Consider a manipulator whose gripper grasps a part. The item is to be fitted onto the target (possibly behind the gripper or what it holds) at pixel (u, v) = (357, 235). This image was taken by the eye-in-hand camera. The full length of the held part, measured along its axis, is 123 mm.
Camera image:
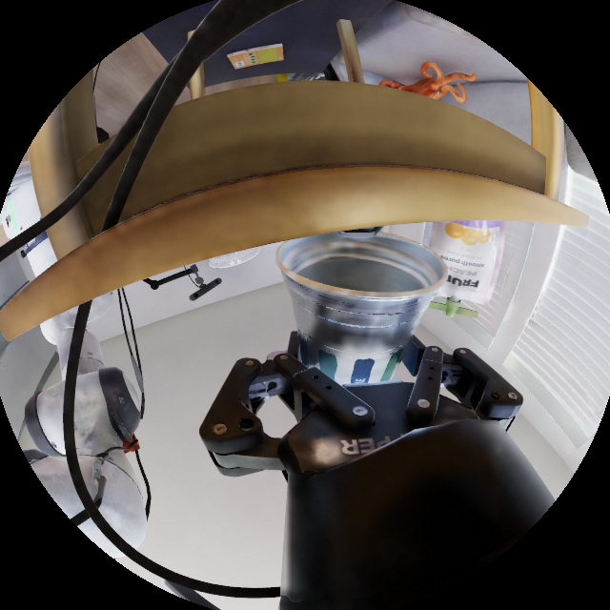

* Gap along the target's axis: 7.2 mm
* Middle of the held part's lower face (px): (362, 249)
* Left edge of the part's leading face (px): (279, 244)
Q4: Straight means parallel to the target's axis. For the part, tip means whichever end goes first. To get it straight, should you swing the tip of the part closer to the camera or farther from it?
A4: closer
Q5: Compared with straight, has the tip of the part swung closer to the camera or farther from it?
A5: farther
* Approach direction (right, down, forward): [-0.12, -0.81, -0.58]
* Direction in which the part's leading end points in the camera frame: [-0.03, -0.83, -0.56]
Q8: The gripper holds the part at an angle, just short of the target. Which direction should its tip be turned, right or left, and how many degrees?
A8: Left, 5.0 degrees
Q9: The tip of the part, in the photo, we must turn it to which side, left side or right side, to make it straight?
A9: left
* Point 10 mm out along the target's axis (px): (358, 252)
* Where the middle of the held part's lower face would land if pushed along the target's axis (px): (362, 236)
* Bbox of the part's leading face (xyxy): [275, 227, 448, 294]
